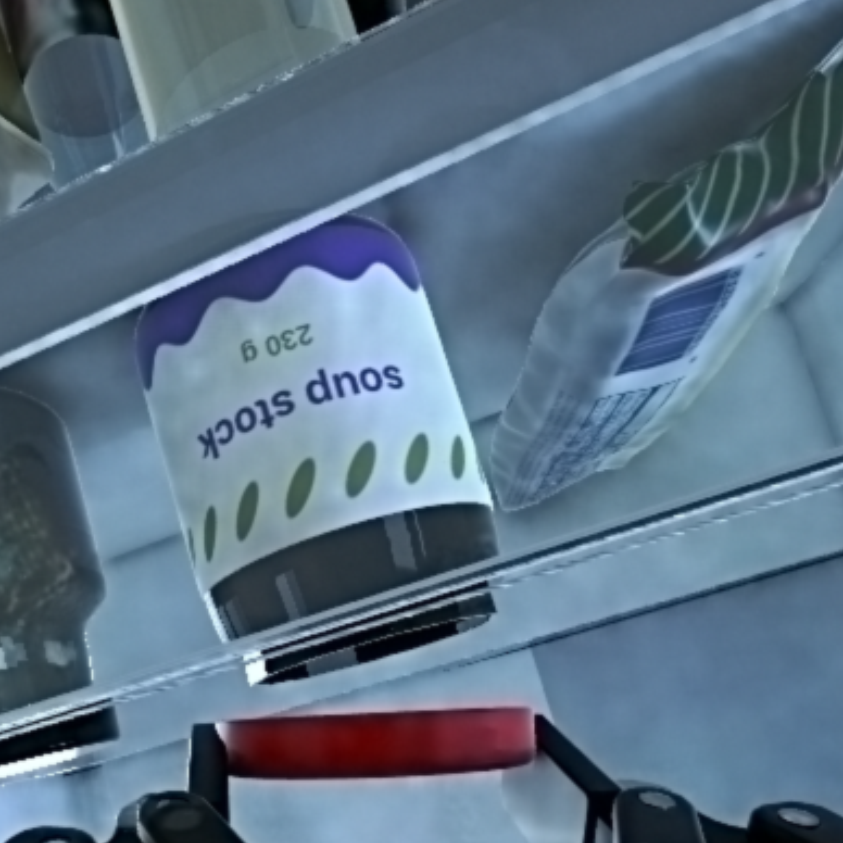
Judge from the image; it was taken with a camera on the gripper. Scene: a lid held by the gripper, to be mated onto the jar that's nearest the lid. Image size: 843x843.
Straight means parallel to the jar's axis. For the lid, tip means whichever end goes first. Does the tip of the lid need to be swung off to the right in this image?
No.
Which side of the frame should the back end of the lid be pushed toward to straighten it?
Right
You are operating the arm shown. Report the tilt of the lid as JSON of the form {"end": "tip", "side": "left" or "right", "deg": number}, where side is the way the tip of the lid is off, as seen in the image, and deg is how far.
{"end": "tip", "side": "right", "deg": 12}
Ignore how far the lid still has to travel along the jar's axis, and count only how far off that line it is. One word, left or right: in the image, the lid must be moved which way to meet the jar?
right
